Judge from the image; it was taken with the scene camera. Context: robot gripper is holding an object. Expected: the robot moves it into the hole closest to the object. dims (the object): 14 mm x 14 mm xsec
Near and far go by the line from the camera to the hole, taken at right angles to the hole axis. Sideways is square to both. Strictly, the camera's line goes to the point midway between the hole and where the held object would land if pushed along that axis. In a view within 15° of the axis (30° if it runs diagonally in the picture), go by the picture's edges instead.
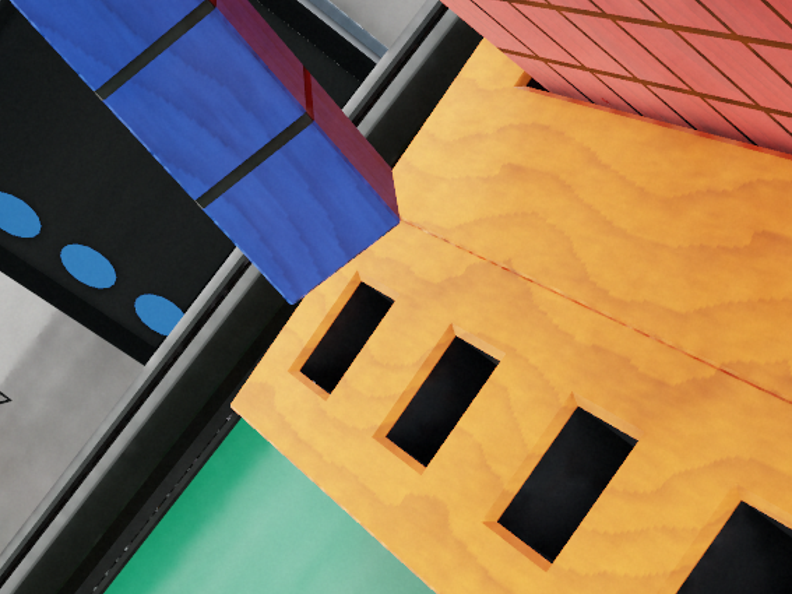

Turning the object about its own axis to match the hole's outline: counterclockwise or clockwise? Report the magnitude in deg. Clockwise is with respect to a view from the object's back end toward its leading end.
counterclockwise, 21°
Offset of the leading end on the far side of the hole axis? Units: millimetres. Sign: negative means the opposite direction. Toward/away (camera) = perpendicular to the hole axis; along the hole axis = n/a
7.4
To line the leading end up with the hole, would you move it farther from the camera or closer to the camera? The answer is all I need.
closer
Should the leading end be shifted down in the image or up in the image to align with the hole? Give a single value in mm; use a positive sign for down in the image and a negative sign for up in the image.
7.1
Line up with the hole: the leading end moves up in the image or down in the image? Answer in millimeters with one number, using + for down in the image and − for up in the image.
7.1
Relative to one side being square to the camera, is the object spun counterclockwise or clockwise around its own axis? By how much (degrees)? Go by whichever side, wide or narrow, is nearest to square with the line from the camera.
clockwise, 13°
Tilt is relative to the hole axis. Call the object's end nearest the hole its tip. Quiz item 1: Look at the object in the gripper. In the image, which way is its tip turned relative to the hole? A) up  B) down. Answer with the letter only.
B
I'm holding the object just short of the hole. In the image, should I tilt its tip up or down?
Up
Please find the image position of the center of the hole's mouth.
(559, 478)
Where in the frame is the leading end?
(343, 237)
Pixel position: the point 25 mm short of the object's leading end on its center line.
(178, 50)
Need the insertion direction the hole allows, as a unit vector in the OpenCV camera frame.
[0.74, 0.49, 0.46]
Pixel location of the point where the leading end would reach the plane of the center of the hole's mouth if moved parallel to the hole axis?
(571, 404)
